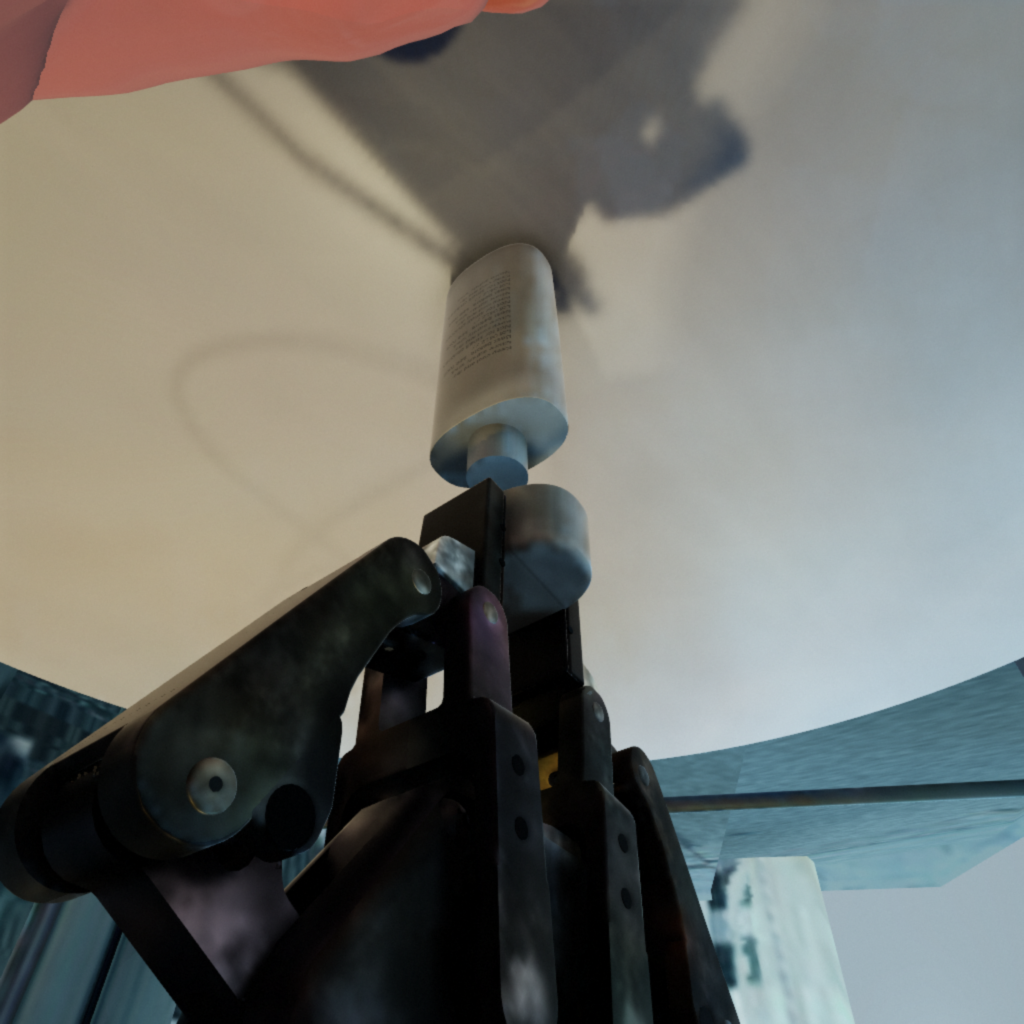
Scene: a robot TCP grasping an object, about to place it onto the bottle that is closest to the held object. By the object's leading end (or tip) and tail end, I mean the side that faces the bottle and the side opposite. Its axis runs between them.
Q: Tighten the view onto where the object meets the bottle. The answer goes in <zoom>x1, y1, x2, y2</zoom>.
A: <zoom>360, 420, 630, 690</zoom>
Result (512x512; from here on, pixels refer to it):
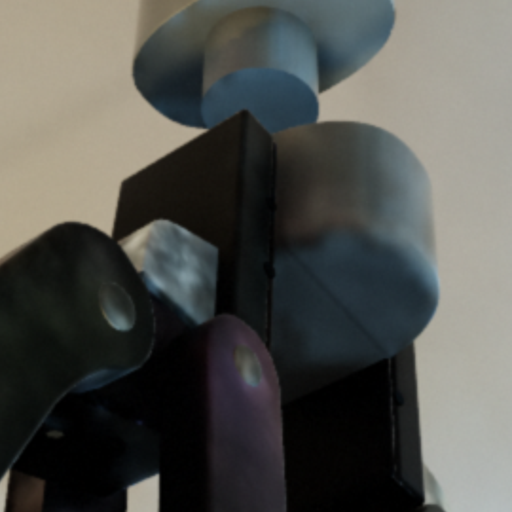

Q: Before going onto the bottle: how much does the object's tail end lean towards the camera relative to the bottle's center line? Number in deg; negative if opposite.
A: 8

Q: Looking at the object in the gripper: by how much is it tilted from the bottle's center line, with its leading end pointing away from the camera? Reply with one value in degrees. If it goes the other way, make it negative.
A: 8

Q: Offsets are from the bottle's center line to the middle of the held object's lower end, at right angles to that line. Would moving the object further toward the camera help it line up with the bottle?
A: No

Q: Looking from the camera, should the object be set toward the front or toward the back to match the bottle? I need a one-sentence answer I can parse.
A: It should be set toward the back.
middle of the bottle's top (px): [260, 111]
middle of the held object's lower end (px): [275, 224]
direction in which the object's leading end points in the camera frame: [0.04, -0.64, 0.77]
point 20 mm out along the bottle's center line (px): [260, 210]
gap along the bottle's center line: 2.4 cm
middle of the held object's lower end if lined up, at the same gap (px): [260, 233]
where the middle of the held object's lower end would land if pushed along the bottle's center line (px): [274, 102]
